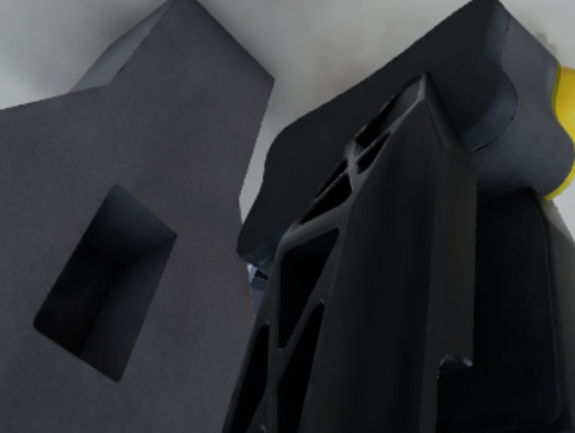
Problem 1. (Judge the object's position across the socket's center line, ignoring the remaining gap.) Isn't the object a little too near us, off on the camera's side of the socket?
No

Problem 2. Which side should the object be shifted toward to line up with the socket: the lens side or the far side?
the lens side

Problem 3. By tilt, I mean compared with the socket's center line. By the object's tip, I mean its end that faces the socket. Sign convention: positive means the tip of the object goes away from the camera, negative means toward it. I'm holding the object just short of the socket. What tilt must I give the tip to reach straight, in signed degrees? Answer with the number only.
-11

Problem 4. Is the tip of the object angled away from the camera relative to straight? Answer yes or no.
yes
